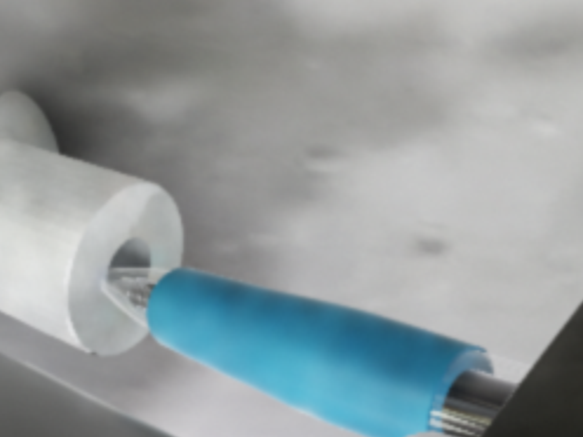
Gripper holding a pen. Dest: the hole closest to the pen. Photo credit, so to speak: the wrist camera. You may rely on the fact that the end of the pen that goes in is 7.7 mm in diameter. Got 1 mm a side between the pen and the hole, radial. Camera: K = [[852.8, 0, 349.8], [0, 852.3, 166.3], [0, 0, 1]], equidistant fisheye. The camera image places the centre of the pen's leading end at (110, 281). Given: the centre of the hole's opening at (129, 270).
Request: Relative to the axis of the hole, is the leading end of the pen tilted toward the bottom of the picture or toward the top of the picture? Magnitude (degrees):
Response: 0°
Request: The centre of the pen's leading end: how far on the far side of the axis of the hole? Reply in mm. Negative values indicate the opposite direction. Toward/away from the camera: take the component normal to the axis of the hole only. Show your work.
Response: Leading end at (110, 281), hole at (129, 270)
Gap along the axis ≈ 2.0 mm
Pushed straight in, it lands at (99, 276)
Its miss has a component of 26.0 px nearer to the camera
Scale that way ≈ 4.34 px/mm
Offset = 26.0 / 4.34 = 6.0 mm
Final answer: -6.0
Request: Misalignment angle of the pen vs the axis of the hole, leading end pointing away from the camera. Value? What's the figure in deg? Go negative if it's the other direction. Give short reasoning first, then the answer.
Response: If it were straight, the pen would be seen about 54° from end-on
It's seen about 37° from end-on
Its back end leans 54 - 37 = 17° nearer to the camera, so its leading end points further from the camera
Final answer: 17
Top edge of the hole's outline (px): (141, 238)
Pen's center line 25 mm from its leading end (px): (238, 329)
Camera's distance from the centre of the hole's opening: 12.0 cm
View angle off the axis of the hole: 54°
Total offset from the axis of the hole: 6.4 mm
